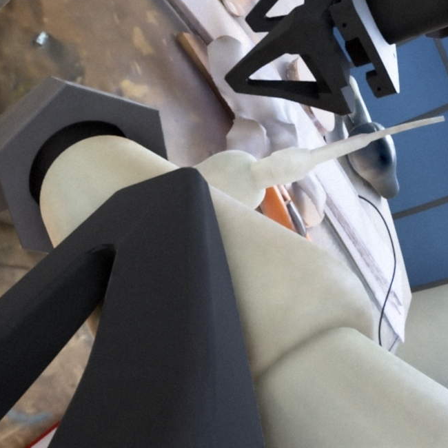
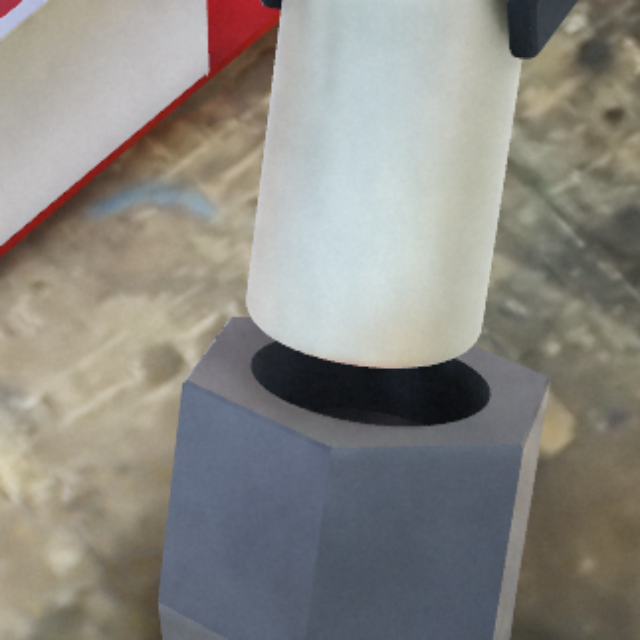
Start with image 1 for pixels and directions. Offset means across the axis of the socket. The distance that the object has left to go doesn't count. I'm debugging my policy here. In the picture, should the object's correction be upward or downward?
Upward

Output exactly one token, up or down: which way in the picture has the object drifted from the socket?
down

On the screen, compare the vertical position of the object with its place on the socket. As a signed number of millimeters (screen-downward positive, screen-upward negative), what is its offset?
+1.9 mm

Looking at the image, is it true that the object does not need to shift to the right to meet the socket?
Yes
